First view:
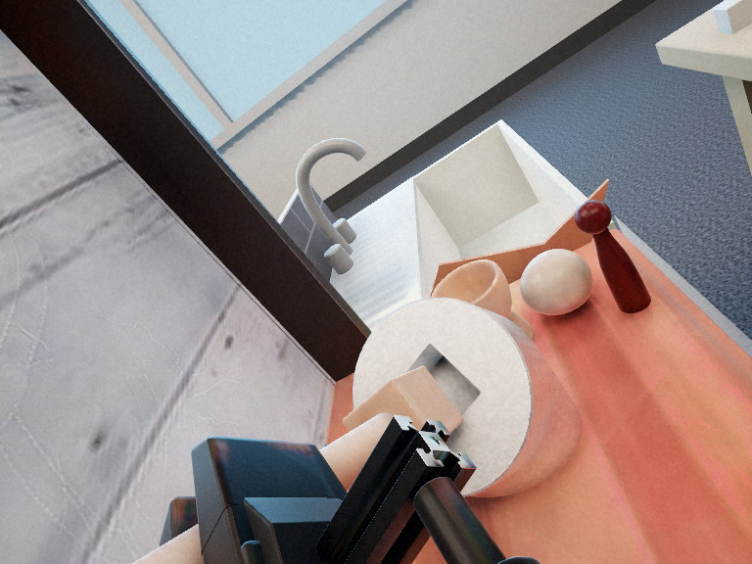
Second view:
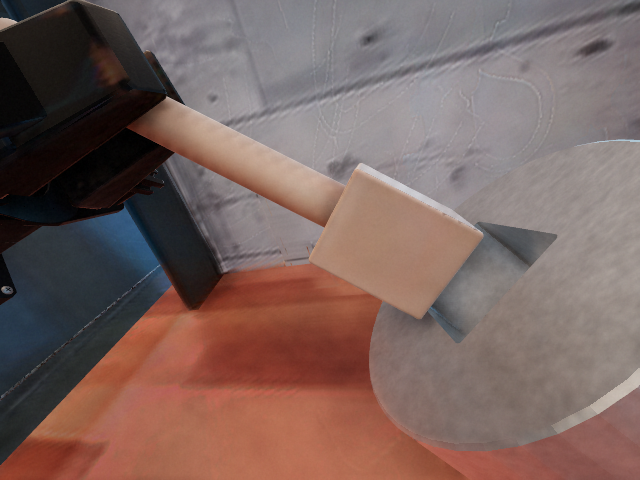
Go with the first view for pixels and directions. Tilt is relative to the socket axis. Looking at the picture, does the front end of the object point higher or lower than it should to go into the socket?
higher
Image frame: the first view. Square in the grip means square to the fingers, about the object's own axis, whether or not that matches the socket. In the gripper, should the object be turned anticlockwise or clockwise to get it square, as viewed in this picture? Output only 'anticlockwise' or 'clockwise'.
anticlockwise
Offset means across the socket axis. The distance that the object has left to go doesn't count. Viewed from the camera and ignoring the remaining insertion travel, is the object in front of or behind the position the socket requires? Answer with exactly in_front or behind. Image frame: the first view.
behind
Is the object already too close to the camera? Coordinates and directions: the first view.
No
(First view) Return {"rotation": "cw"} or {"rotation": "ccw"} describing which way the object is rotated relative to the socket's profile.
{"rotation": "cw"}
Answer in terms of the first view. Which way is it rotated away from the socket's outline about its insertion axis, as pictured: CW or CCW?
CW
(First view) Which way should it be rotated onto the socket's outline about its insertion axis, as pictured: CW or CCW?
CCW
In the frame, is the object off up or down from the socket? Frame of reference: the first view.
down
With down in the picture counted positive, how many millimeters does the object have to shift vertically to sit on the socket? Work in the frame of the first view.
-6.1 mm
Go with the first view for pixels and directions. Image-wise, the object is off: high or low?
Low
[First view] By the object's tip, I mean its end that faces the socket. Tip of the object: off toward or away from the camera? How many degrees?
Away, 4°
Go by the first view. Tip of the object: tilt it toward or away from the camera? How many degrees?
Toward, 4°
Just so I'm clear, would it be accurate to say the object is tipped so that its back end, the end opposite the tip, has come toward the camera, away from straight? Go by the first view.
Yes
